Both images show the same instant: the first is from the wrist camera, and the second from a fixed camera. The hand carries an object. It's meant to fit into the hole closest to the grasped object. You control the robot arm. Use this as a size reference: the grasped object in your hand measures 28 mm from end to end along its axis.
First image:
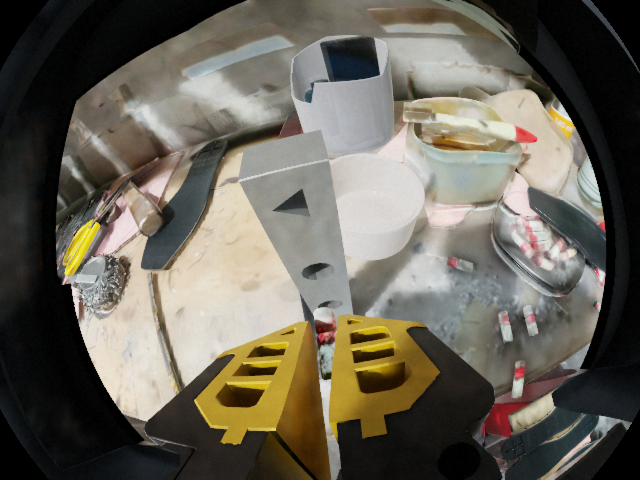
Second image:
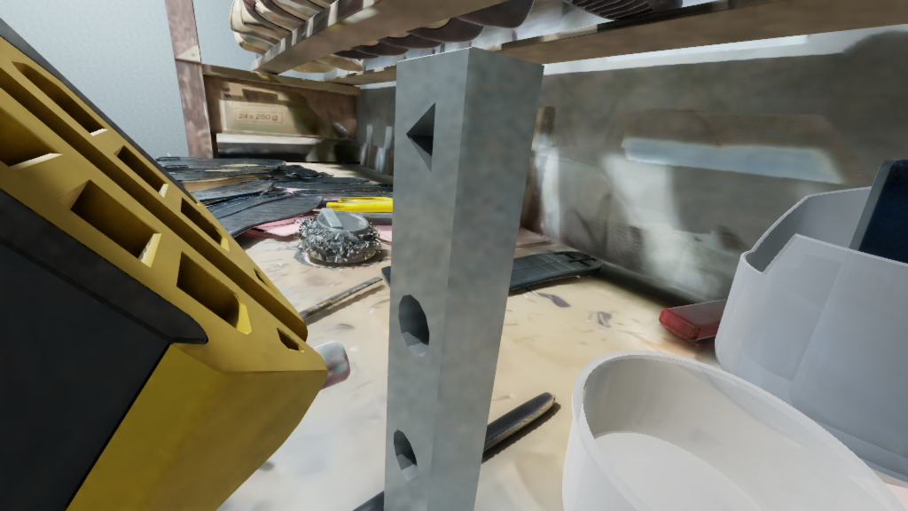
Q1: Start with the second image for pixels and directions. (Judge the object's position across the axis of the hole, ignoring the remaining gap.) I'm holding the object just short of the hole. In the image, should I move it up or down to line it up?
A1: up

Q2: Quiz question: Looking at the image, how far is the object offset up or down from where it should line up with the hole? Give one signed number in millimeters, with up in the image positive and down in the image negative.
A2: -2.7 mm

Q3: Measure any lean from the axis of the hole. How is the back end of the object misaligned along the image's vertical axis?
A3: Tilted down

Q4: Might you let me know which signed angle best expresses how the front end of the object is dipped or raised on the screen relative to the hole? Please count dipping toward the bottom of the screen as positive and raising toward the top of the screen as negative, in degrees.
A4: -3.5°

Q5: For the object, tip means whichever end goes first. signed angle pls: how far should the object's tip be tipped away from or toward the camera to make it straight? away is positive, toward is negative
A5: +3.8°

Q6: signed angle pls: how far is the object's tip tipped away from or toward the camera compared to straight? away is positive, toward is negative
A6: -3.8°

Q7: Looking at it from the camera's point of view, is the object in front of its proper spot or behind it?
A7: behind

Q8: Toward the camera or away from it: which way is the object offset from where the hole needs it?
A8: Away

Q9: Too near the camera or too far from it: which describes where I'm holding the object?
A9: Too far from it.
